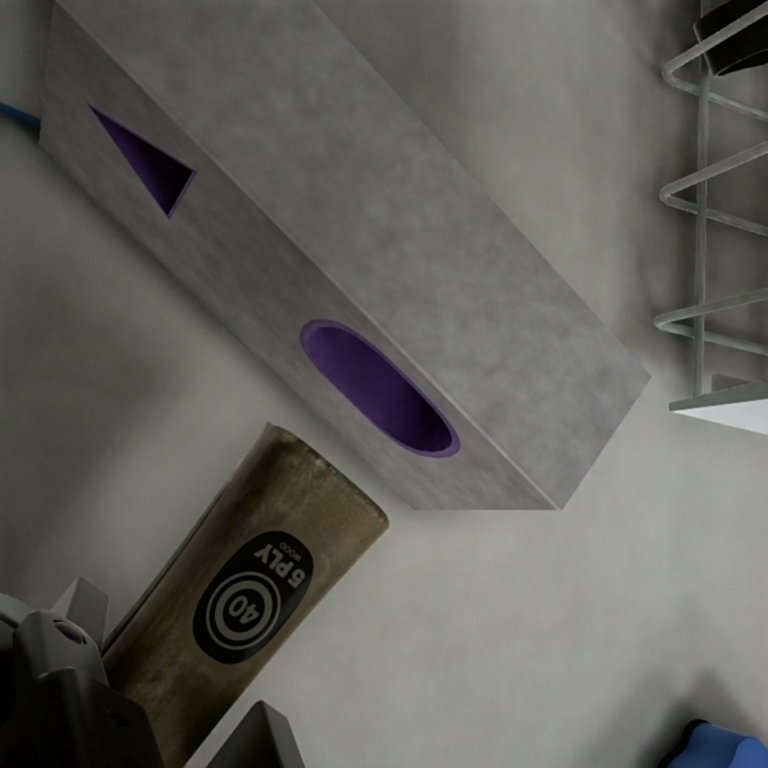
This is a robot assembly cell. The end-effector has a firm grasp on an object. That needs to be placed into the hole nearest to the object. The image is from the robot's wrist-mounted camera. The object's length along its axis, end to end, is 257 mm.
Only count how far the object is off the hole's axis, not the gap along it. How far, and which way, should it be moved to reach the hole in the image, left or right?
3 mm left

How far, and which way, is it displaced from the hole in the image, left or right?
3 mm right

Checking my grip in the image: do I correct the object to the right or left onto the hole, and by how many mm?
Left, 3 mm

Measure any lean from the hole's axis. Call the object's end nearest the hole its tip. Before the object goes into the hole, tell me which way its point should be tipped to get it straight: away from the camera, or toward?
Away

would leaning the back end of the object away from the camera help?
no

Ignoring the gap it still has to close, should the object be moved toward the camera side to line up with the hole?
No

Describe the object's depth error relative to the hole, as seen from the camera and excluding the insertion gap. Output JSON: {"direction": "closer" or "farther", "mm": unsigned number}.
{"direction": "closer", "mm": 4}
